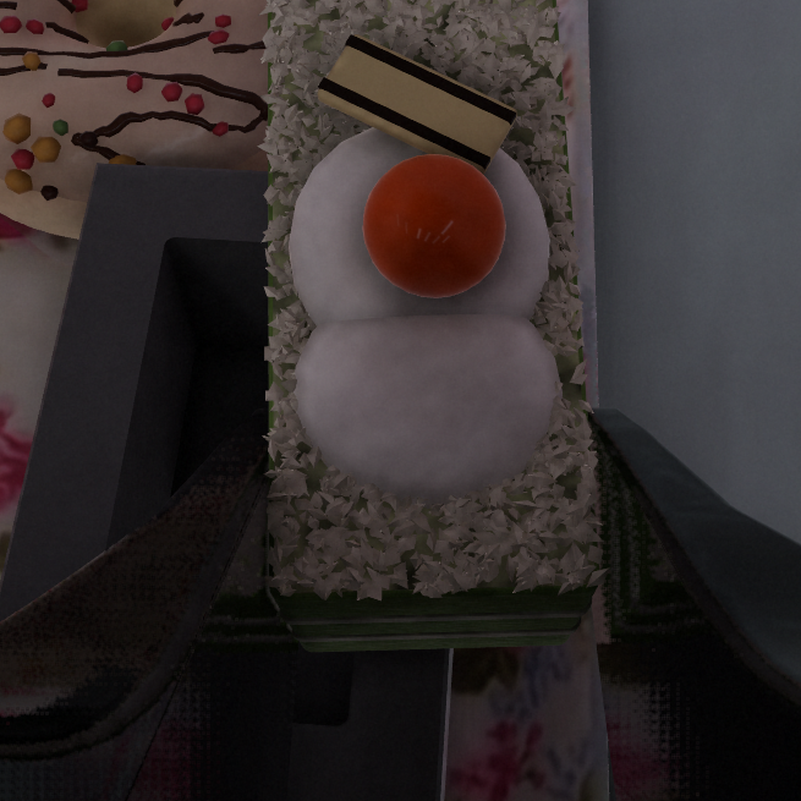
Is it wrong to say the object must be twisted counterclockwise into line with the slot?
Yes

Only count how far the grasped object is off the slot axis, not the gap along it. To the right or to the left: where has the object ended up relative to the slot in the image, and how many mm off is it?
To the right, 22.2 mm

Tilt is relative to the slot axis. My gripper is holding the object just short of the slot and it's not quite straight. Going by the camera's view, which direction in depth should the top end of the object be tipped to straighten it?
Away from the camera

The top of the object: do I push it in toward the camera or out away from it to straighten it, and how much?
Out away from the camera, 11 degrees
